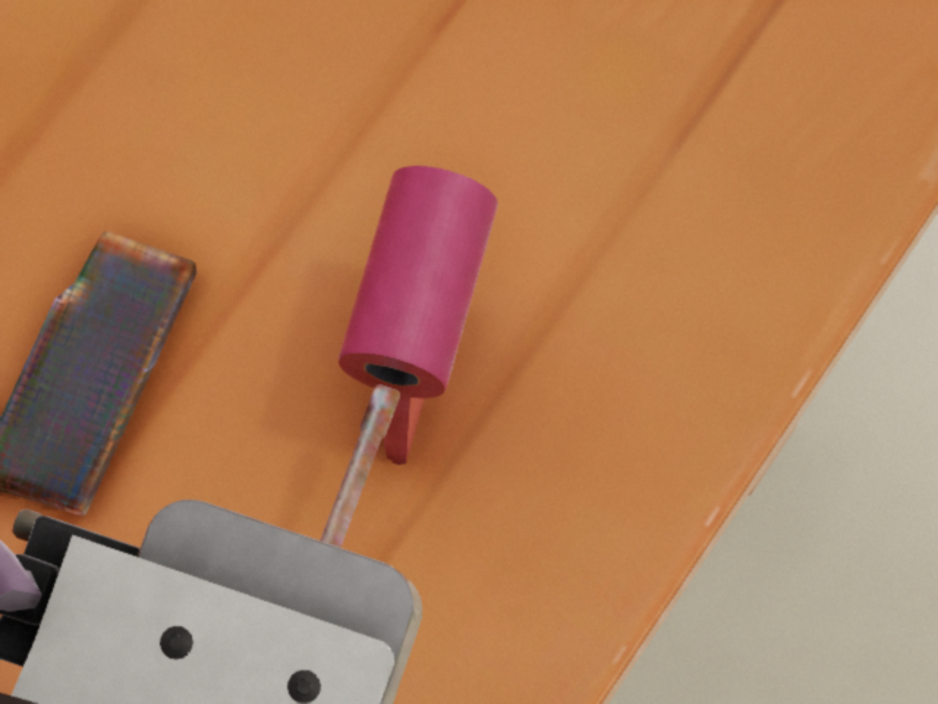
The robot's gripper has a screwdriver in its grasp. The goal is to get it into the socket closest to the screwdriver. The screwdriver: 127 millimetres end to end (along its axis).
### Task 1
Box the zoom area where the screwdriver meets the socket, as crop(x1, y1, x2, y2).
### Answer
crop(270, 330, 500, 560)
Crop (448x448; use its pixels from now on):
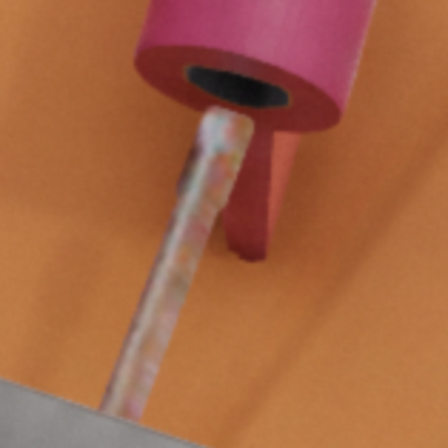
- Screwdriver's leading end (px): (231, 113)
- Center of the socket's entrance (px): (237, 89)
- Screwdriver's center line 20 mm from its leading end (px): (163, 294)
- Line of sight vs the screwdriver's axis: 72 deg
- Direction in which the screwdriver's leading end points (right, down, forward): [0.33, -0.89, 0.33]
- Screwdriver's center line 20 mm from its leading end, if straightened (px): (178, 299)
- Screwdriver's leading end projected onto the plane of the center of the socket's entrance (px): (235, 100)
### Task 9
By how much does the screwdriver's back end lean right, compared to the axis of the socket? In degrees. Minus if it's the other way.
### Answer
-4
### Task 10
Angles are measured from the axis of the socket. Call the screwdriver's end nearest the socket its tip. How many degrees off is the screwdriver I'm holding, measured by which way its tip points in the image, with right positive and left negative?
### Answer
4°
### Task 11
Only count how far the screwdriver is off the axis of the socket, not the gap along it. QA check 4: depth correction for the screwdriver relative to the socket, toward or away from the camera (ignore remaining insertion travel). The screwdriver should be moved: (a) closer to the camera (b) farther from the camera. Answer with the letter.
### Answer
a
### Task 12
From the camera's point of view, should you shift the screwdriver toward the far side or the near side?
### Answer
The near side
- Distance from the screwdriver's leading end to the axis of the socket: 0.003 m
